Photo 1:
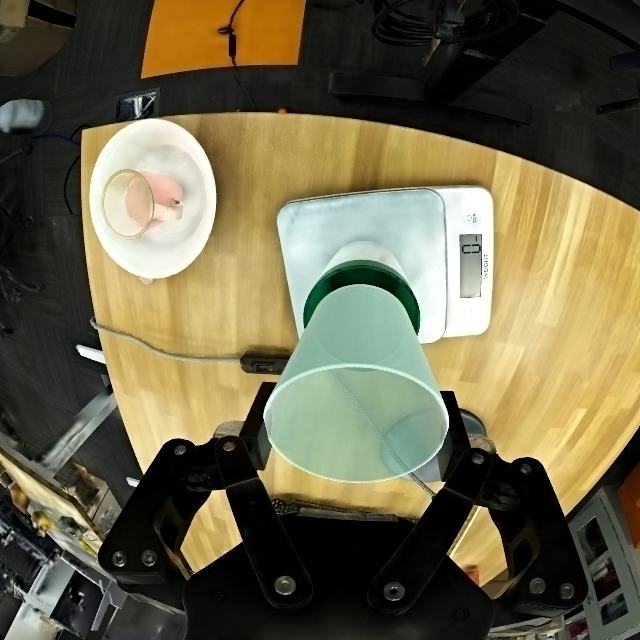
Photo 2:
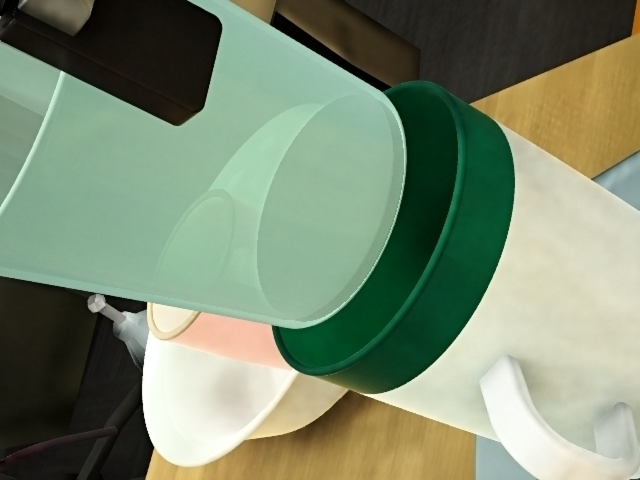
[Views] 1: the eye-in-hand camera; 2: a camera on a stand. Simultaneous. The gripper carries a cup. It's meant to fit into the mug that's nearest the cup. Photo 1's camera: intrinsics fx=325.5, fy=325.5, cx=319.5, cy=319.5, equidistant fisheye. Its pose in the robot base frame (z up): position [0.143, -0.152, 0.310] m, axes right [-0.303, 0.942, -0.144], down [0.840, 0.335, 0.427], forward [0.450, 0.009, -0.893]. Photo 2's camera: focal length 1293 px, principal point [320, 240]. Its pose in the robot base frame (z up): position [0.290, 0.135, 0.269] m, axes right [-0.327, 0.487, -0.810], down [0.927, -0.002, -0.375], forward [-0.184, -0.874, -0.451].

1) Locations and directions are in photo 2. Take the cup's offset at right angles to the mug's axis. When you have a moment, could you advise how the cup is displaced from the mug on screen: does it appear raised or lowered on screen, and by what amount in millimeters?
Raised, 0.7 mm
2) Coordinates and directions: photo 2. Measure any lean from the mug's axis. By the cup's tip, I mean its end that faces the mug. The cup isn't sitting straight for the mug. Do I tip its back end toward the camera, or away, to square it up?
Away
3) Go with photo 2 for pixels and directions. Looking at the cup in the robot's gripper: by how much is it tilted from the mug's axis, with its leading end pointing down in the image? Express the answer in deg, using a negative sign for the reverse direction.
-5
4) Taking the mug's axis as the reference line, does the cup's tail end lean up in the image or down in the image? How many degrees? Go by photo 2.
Down, 5°
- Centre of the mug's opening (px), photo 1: [361, 322]
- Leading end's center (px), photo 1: [360, 327]
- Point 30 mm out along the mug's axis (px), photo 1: [359, 347]
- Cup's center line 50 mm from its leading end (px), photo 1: [357, 383]
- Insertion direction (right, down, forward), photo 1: [0.14, -0.43, 0.89]
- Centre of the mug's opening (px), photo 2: [358, 224]
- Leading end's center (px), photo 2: [330, 207]
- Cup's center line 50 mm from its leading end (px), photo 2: [140, 137]
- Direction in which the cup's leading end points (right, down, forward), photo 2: [0.81, 0.29, 0.51]
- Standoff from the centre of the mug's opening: 8.0 mm
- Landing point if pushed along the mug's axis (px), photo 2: [357, 220]
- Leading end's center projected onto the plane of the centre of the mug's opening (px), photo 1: [361, 321]
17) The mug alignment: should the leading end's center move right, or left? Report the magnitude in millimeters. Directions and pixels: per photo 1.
Right, 0.4 mm
